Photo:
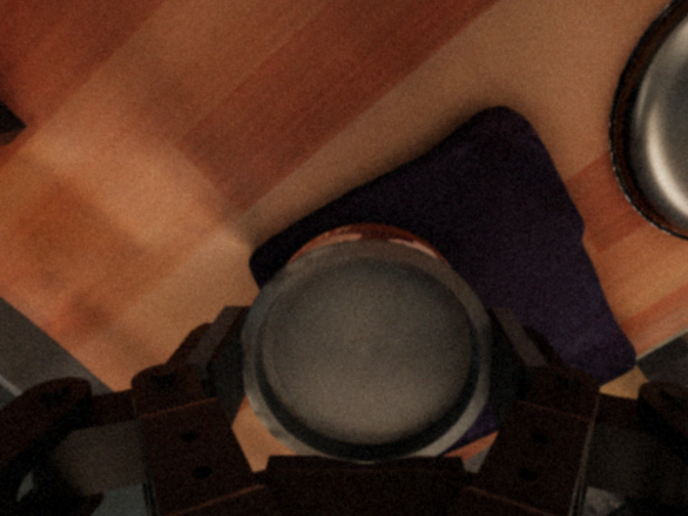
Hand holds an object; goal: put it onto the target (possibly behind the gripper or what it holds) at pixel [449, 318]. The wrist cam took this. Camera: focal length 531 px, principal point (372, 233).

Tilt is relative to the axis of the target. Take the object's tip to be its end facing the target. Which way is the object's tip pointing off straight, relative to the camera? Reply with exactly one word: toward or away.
away
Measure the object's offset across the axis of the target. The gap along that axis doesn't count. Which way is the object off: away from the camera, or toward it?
toward
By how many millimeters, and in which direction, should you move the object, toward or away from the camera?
9.9 mm away from the camera
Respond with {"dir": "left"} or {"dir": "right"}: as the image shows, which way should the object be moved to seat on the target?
{"dir": "right"}
